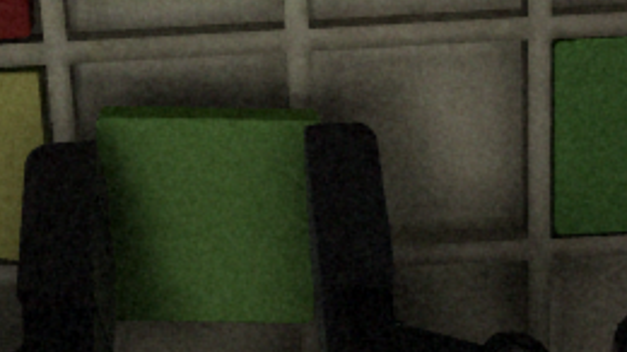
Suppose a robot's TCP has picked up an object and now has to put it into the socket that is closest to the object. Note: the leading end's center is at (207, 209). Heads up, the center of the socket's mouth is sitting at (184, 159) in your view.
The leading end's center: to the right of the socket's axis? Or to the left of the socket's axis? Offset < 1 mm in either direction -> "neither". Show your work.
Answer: Leading end at (207, 209), socket at (184, 159)
Gap along the axis ≈ 7.4 mm
Pushed straight in, it lands at (208, 182)
Its miss has a component of 25.1 px to the right
Scale that way ≈ 8.05 px/mm
Offset = 25.1 / 8.05 = 3.1 mm
Final answer: Right
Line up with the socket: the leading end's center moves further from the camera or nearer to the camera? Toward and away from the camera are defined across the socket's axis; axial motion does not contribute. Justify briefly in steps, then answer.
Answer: Leading end at (207, 209), socket at (184, 159)
Gap along the axis ≈ 7.4 mm
Pushed straight in, it lands at (208, 182)
Its miss has a component of 21.7 px further from the camera
Scale that way ≈ 7.46 px/mm
Offset = 21.7 / 7.46 = 2.9 mm
Final answer: Nearer
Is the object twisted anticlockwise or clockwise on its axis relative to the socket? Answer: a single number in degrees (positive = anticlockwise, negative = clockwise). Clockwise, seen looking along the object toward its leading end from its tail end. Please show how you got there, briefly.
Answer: Across its leading end, its midline runs from (99, 207) to (315, 210)
Matched to the socket, that would run from (99, 215) to (315, 202)
So it's rolled about 5° clockwise
Final answer: -5
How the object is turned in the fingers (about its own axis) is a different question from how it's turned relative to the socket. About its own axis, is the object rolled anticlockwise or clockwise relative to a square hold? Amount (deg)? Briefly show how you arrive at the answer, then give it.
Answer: Across its leading end, its midline runs from (99, 207) to (315, 210)
Square in the fingers, that would run from (99, 216) to (315, 201)
So it's rolled about 6° clockwise
Final answer: 6 deg clockwise
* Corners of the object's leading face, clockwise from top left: (98, 105), (319, 109), (311, 308), (99, 304)
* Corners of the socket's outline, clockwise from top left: (67, 63), (287, 51), (297, 251), (86, 262)
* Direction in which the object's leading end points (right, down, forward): [-0.01, -0.24, 0.97]
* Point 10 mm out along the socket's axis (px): (181, 194)
